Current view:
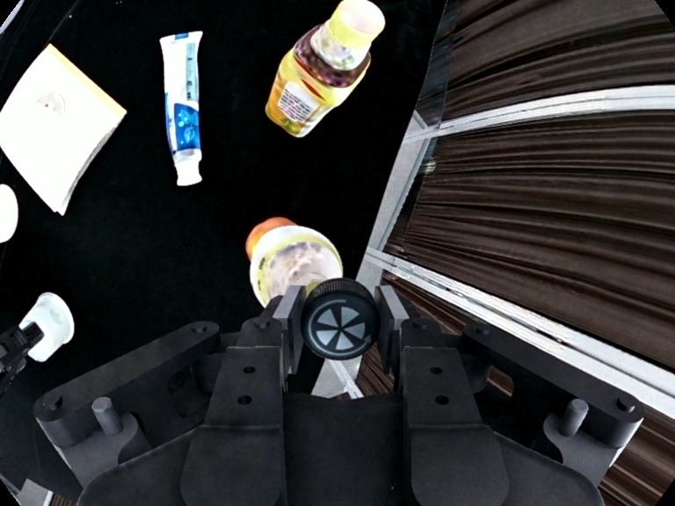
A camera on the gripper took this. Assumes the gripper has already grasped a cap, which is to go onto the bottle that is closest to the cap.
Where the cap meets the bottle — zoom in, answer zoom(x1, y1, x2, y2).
zoom(240, 190, 400, 350)
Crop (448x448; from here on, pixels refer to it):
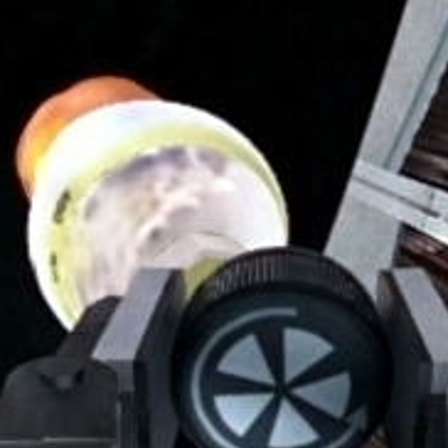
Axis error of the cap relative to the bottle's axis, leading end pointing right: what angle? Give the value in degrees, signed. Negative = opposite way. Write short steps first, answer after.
Leading end at (280,342)
10 mm back along its center line: (281,370)
If it were straight, that would be at (303,367)
The difference has a component of 21.4 px left
At about 6.59 px/mm, that's 21.4 / 6.59 = 3.2 mm
Its rear end leans asin(3.2 / 10) = 19° that way, so its leading end points right
Final answer: 19
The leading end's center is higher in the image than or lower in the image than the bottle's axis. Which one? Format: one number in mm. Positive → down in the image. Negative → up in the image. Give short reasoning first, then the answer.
Leading end at (280,342), bottle at (216,312)
Gap along the axis ≈ 28.8 mm
Pushed straight on, it lands at (228,285)
Its miss has a component of 25.6 px up in the image
Scale that way ≈ 4.96 px/mm
Offset = 25.6 / 4.96 = 5.2 mm
Final answer: -5.2
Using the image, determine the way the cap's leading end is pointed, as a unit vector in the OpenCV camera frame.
[0.00, -0.21, 0.98]
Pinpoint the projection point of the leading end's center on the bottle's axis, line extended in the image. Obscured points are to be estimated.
(264,374)
